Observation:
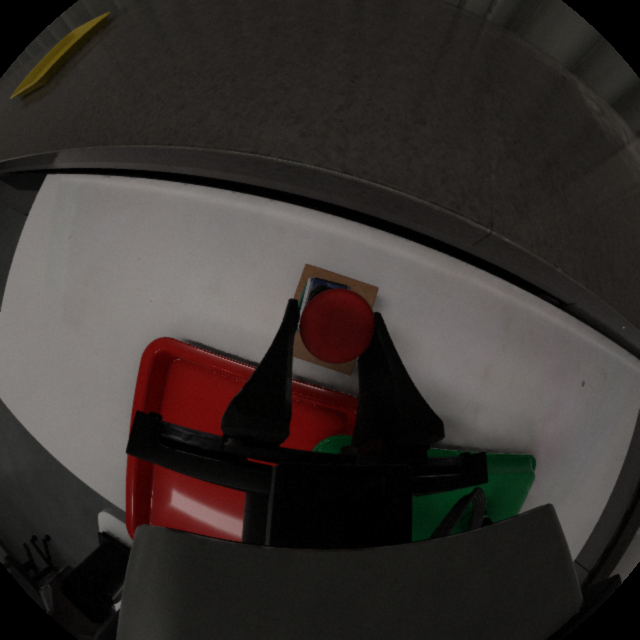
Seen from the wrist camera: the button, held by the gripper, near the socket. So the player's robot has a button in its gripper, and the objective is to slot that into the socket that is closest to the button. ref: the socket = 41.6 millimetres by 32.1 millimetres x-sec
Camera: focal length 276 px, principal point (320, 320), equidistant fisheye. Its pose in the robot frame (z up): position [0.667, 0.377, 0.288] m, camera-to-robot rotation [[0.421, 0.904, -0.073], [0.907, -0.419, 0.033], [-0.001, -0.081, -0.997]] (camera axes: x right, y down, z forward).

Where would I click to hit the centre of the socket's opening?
(317, 310)
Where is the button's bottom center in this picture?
(321, 304)
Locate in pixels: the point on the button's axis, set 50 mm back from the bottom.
(332, 319)
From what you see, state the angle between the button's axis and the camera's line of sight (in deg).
12 degrees
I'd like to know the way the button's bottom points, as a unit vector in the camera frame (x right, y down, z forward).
[-0.12, -0.21, 0.97]
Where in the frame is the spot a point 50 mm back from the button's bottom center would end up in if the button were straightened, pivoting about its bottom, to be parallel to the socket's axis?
(321, 292)
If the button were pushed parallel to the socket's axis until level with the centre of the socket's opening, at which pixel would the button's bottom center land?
(321, 310)
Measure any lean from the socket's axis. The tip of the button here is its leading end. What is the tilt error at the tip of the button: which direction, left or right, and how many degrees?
Left, 7°
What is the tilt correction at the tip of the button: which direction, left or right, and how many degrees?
Right, 7°
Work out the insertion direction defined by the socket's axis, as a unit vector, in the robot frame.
[0.00, 0.00, -1.00]
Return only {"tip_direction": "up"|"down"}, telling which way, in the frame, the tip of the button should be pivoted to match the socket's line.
{"tip_direction": "down"}
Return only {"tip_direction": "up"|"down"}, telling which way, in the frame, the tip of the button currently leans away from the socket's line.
{"tip_direction": "up"}
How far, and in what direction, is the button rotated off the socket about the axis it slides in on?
5 degrees counterclockwise
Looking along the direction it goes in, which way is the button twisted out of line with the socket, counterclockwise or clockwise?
It's twisted 5° counterclockwise out of line.
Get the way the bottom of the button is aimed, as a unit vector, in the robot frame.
[-0.31, 0.02, -0.95]
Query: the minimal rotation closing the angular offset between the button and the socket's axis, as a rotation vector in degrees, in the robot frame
[-1, -18, 0]
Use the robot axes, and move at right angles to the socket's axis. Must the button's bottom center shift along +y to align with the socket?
No
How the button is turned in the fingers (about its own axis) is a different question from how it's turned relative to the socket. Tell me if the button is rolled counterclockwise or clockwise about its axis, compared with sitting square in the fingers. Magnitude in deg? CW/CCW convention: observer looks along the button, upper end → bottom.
Clockwise, 3 degrees
